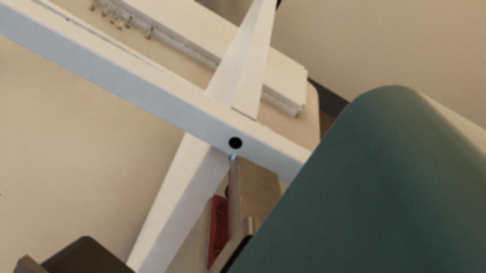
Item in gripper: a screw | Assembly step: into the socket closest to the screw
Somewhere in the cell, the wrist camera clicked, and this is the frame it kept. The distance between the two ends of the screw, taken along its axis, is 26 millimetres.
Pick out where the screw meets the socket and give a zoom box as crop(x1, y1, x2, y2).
crop(190, 90, 290, 190)
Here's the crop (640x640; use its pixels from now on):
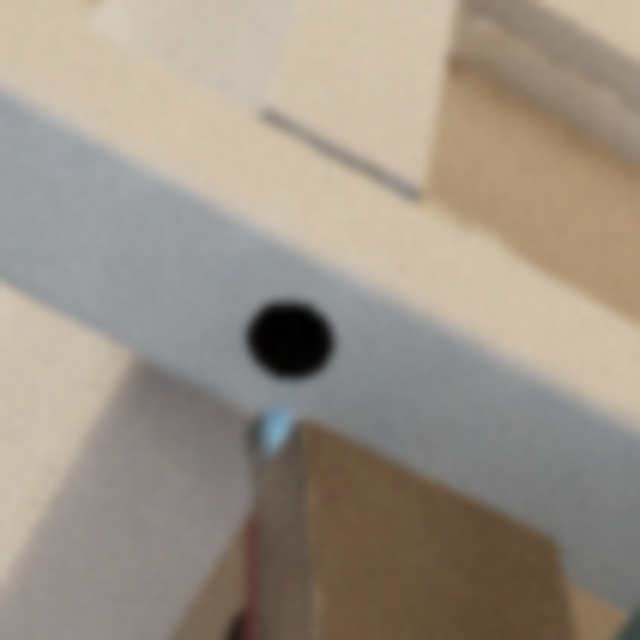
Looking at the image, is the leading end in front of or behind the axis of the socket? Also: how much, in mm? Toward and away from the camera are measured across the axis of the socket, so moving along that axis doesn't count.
in front, 2.9 mm
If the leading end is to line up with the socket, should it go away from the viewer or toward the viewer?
away
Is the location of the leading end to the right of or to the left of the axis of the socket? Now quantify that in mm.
right, 0.9 mm
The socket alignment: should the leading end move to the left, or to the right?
left
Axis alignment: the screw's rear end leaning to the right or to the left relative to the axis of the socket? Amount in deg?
Hard to tell from this view: somewhere between 5° left and 38° right. A closer look or another angle would help.
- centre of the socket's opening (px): (290, 340)
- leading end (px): (282, 433)
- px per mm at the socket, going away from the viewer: 12.1
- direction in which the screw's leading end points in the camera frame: [-0.08, -0.48, 0.88]
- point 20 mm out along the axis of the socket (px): (256, 486)
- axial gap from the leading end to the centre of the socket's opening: 17.4 mm
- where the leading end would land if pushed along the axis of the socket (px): (310, 308)
